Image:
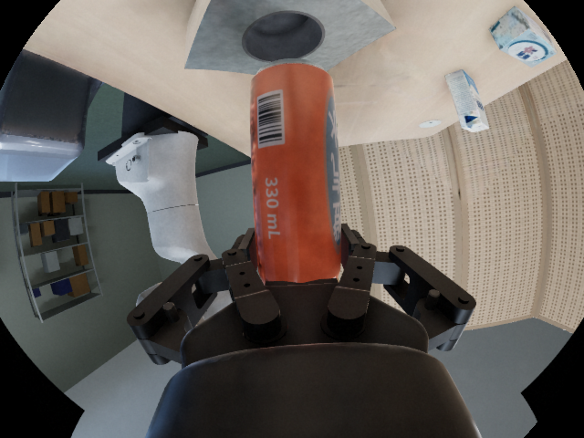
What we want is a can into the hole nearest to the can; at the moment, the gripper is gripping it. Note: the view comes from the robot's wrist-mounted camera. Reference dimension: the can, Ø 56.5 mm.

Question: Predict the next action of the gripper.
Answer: Swing the can's tail end 7.2° right and 3.6° towards the camera, pivoting on its leading end. Then guide it straight in.
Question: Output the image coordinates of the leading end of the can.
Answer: (290, 75)
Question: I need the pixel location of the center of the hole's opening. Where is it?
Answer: (283, 39)
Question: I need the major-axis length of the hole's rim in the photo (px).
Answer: 78
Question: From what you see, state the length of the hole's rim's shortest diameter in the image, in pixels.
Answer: 47
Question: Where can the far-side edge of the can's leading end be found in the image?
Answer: (294, 89)
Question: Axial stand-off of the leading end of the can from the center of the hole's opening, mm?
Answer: 36.2 mm
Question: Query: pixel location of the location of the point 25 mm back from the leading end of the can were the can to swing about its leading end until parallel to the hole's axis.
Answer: (297, 106)
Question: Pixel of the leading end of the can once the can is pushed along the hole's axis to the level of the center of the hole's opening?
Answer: (283, 40)
